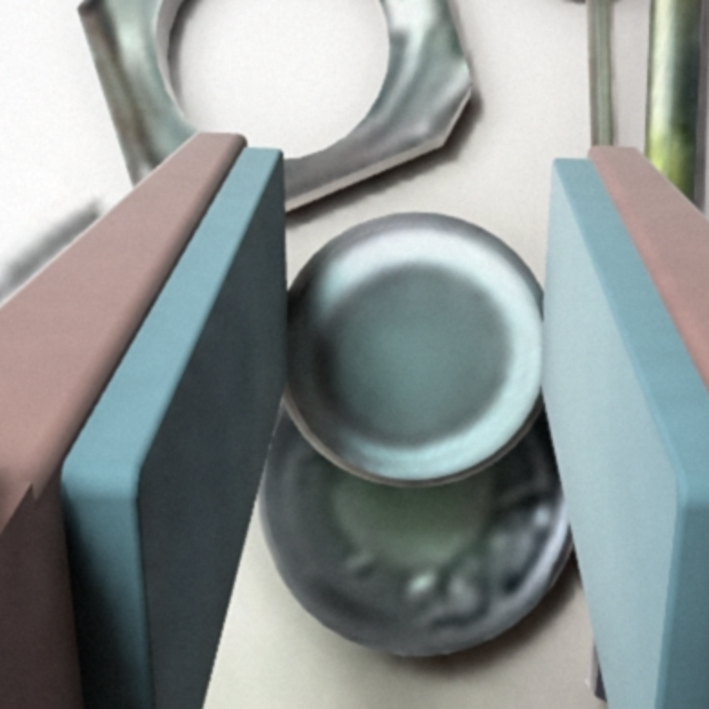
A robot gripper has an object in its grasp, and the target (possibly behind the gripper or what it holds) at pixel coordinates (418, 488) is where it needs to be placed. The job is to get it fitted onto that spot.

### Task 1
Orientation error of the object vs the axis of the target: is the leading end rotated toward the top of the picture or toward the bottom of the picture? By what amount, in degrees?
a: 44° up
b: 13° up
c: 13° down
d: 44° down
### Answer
b
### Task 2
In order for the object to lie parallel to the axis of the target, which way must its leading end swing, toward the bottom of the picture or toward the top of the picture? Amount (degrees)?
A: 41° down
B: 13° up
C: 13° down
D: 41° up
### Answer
C
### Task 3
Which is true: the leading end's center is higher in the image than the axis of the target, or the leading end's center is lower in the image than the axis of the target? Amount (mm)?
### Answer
13 mm higher
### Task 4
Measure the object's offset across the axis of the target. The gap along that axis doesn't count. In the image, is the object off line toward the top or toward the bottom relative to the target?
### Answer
Toward the top
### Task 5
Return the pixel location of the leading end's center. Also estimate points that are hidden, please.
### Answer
(415, 349)
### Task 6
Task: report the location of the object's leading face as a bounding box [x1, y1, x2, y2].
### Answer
[277, 212, 552, 479]
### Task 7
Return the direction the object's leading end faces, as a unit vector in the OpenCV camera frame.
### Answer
[-0.06, -0.24, 0.97]
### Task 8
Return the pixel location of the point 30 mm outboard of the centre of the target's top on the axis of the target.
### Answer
(418, 509)
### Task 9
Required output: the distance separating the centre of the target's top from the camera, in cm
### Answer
12.8 cm
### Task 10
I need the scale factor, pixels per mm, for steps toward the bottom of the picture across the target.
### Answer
10.2
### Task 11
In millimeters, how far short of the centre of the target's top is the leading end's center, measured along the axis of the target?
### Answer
Unclear from nearly end-on: roughly 7 to 21 mm. A side view would help.
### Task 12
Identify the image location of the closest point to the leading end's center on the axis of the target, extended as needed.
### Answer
(418, 496)
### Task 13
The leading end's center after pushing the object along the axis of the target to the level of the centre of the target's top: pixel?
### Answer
(416, 356)
